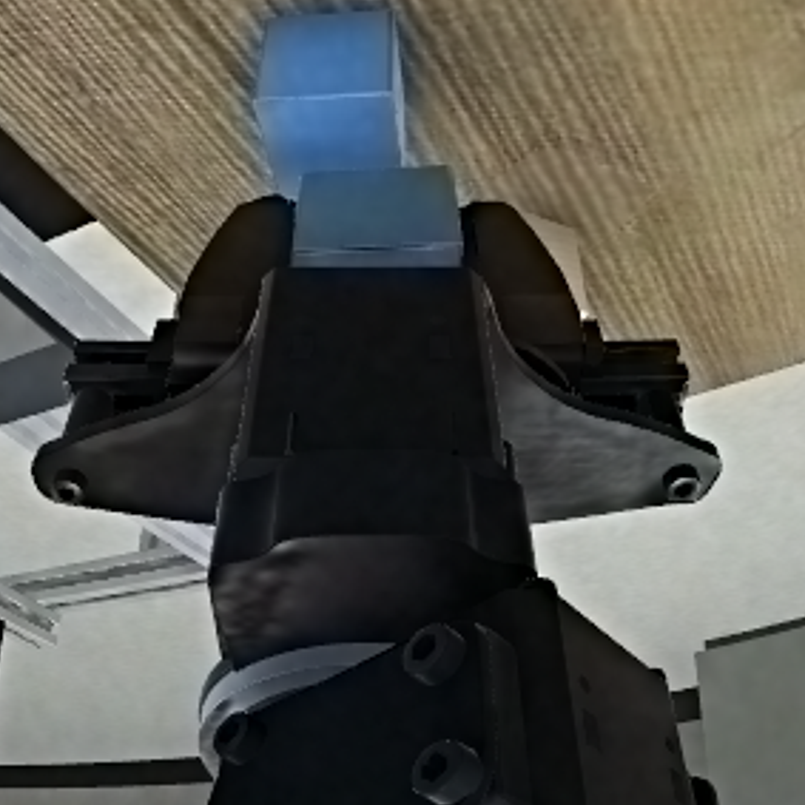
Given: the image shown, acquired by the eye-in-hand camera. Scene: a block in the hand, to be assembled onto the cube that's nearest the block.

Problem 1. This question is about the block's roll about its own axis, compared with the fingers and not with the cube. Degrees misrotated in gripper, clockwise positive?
-3°
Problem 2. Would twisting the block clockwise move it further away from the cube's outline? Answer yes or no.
Yes
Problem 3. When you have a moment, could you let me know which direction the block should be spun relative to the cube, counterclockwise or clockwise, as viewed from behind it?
Counterclockwise
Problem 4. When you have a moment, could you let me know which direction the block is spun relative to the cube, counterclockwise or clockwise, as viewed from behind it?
Clockwise
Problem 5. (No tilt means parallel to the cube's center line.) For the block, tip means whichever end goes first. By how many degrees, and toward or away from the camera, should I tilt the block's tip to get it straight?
18 degrees, toward the camera.
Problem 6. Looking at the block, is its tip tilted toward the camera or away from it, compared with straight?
away
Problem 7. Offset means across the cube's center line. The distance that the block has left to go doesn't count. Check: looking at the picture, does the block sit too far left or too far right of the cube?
Too far right
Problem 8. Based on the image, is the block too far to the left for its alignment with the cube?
No
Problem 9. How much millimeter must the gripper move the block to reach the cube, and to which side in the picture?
10.5 mm to the left
